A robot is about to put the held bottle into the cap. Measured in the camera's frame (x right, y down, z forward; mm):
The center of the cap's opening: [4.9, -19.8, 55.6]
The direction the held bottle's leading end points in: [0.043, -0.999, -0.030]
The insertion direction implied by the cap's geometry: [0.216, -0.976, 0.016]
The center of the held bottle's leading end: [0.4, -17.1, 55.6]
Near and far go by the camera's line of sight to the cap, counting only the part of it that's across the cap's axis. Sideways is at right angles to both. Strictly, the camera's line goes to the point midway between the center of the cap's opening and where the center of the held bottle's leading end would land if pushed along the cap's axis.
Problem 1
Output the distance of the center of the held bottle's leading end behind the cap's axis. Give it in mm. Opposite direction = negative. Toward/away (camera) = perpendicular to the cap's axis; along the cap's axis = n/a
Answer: 0
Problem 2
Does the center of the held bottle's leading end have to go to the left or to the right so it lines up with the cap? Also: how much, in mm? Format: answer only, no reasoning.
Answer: 4 mm right
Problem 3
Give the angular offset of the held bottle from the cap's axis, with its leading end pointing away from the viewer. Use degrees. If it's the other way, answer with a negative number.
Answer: -2
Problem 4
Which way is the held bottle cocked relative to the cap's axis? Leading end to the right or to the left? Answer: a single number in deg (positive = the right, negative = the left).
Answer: -10
